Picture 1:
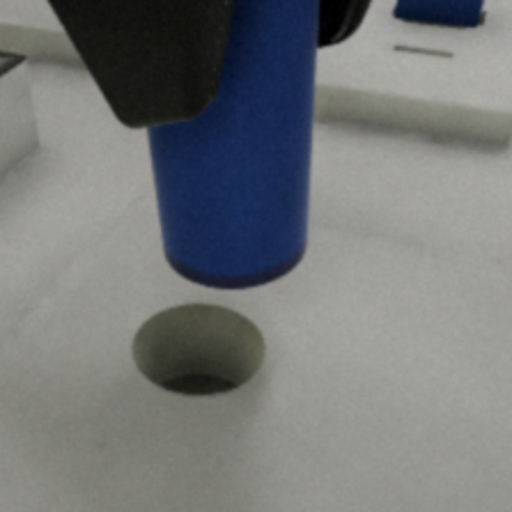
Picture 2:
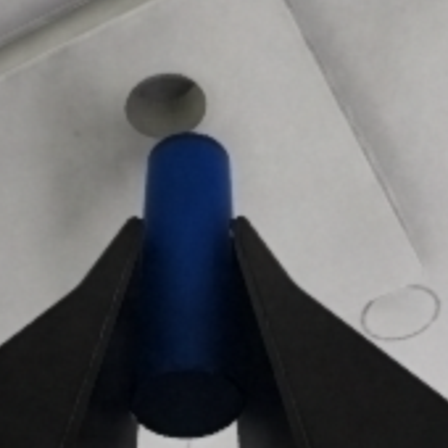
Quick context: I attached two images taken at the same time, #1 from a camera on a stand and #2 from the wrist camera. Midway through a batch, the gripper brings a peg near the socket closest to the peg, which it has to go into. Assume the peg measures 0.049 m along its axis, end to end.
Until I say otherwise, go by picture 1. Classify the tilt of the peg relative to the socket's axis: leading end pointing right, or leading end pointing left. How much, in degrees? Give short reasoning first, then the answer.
Leading end at (234, 244)
20 mm back along its center line: (228, 72)
If it were straight, that would be at (243, 66)
The difference has a component of 15.0 px left
At about 10.81 px/mm, that's 15.0 / 10.81 = 1.4 mm
Its back end leans asin(1.4 / 20) = 4° that way, so its leading end points right
Final answer: Right, 4 degrees

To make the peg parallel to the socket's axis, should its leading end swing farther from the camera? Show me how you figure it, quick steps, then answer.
If it were straight, the peg would be seen about 55° from end-on
It's seen about 52° from end-on
Its back end leans 55 - 52 = 3° closer to the camera, so its leading end points farther from the camera
Final answer: No

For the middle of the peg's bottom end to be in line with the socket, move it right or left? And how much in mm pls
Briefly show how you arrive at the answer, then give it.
Leading end at (234, 244), socket at (198, 345)
Gap along the axis ≈ 15.2 mm
Pushed straight in, it lands at (230, 343)
Its miss has a component of 31.3 px right
Scale that way ≈ 7.87 px/mm
Offset = 31.3 / 7.87 = 4.0 mm
Final answer: Left, 4.0 mm

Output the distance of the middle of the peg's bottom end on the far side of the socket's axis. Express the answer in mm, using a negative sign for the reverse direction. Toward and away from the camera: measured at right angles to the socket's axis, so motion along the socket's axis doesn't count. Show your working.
Picture 1: leading end at (234, 244), socket at (198, 345)
Picture 2: leading end at (188, 163), socket at (166, 107)
Let g be the gap along the axis, d the offset away from picture 1's camera, and s the offset to the right in picture 1
s ≈ 4.0 mm
In picture 1 it looks 11.4 mm out along the axis: 0.73 g + 0.68 d - 0.02 s = 11.4
In picture 2 it looks 11.2 mm out along the axis: 0.6 g - 0.55 d + 0.59 s = 11.2
Solving: g = 15.2 mm, d = 0.5 mm
Final answer: 0.5
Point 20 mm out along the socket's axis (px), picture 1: (199, 210)
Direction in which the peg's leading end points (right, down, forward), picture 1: [0.09, 0.68, 0.72]
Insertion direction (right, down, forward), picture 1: [0.02, 0.73, 0.68]
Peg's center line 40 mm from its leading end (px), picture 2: (189, 345)
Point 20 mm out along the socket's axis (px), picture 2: (173, 172)
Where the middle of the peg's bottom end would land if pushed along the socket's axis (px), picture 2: (181, 115)

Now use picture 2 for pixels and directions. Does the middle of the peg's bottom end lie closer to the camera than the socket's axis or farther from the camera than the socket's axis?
Farther

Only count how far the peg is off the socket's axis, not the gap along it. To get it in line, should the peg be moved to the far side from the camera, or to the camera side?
To the camera side, 2.6 mm.
